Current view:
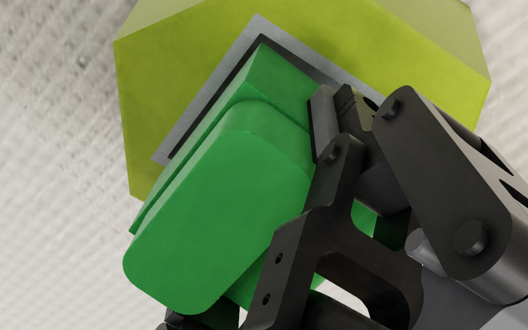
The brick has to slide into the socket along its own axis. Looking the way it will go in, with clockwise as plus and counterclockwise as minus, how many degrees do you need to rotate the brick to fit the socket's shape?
-2°
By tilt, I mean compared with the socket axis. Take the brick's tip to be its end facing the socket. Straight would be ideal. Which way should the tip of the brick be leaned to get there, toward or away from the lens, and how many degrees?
Toward the lens, 13°
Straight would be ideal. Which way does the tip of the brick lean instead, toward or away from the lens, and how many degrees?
Away from the lens, 13°
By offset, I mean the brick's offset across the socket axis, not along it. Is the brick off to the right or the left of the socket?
It's off to the left.
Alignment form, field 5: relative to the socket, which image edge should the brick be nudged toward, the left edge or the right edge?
Right edge
